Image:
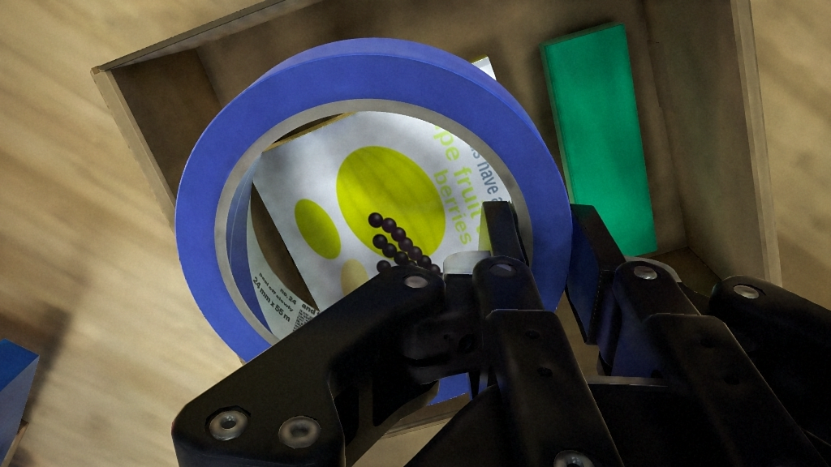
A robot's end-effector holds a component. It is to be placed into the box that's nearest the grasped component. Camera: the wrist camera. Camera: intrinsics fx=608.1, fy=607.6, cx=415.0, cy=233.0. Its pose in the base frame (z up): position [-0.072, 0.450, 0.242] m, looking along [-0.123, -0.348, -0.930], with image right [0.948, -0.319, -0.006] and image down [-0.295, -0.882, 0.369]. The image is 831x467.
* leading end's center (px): (380, 218)
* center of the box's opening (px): (469, 219)
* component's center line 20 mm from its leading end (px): (375, 248)
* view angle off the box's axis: 21°
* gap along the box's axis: 4.2 mm
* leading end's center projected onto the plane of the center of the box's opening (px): (381, 213)

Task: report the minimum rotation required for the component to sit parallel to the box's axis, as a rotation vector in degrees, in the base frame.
[-3, 2, 0]

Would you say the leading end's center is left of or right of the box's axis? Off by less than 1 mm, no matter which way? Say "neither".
left

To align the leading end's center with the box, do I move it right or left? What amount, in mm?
right, 26.6 mm

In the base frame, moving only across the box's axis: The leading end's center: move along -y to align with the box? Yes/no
yes

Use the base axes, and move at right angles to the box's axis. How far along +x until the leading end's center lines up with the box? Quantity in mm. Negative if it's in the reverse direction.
24.7

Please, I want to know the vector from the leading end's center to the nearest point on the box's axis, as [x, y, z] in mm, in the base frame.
[24.7, -10.3, 0.0]

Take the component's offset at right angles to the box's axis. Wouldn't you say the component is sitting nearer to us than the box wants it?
Yes

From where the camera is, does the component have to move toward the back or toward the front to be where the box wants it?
back

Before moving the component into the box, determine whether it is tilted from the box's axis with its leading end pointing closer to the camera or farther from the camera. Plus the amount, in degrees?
closer, 4°

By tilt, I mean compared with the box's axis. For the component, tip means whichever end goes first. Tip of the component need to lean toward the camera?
No
